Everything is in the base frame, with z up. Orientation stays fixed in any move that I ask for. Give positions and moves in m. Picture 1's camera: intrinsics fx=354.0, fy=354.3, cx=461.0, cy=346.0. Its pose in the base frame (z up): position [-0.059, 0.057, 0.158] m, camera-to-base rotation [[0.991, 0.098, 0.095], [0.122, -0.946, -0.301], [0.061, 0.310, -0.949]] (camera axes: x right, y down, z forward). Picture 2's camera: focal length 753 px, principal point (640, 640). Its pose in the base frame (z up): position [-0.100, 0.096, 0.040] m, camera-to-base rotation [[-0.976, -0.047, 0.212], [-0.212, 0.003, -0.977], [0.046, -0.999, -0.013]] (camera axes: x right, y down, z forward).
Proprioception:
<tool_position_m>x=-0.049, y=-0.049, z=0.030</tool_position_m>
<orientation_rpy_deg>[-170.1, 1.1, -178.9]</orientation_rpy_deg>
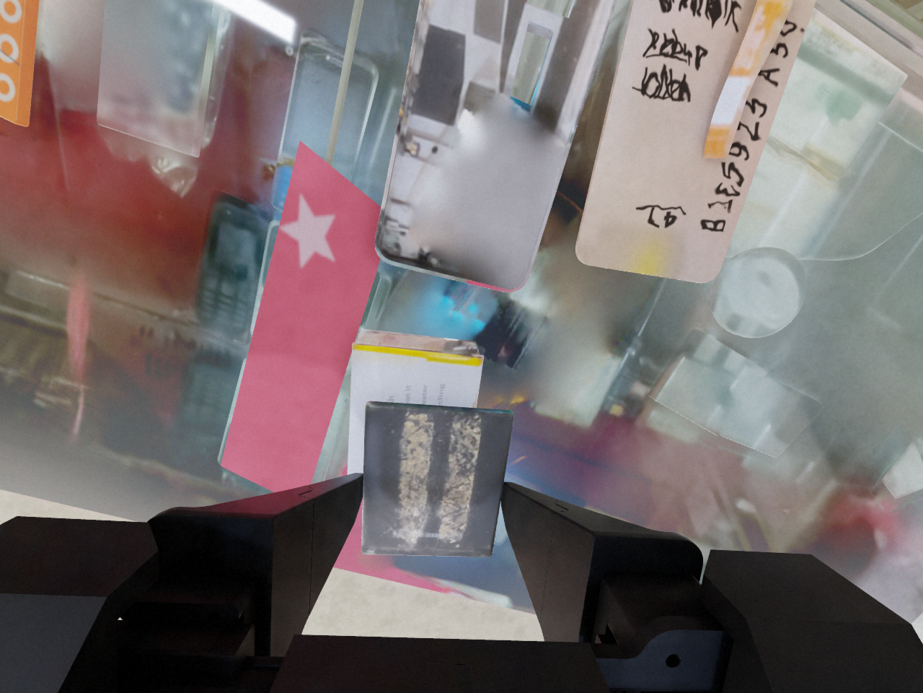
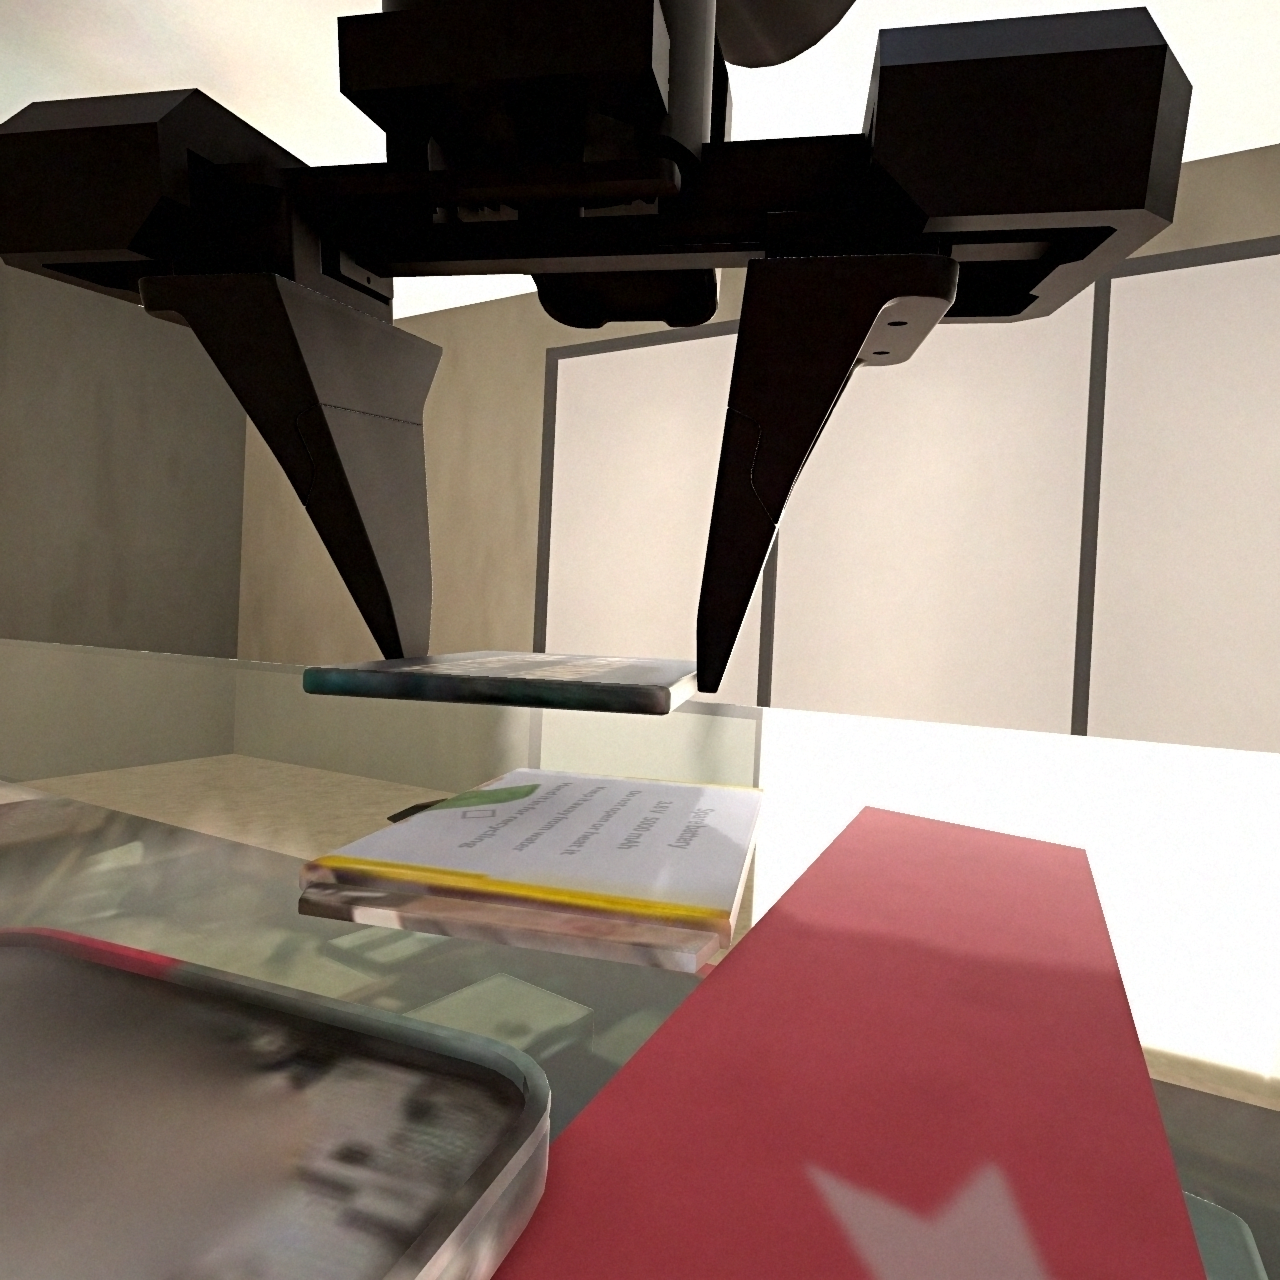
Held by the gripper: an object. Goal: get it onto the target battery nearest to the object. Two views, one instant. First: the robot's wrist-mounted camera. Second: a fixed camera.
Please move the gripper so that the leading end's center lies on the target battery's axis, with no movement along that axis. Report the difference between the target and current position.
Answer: x=-0.013, y=0.011, z=0.000
